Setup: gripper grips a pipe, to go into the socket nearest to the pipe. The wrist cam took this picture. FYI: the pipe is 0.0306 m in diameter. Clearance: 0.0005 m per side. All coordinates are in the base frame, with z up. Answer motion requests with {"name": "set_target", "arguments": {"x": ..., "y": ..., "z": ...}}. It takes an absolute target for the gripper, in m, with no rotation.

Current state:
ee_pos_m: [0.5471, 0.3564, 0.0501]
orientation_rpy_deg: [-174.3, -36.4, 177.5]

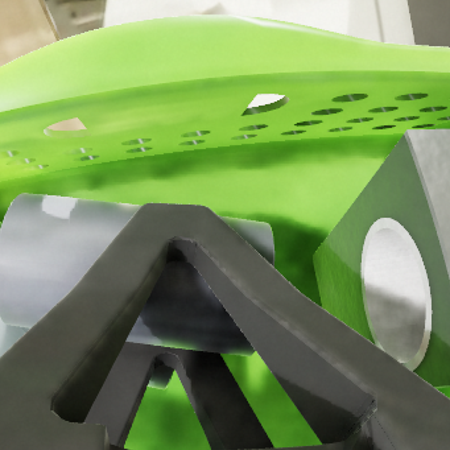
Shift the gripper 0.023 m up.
{"name": "set_target", "arguments": {"x": 0.5471, "y": 0.3564, "z": 0.0731}}
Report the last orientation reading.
[-174.3, -36.4, 177.5]
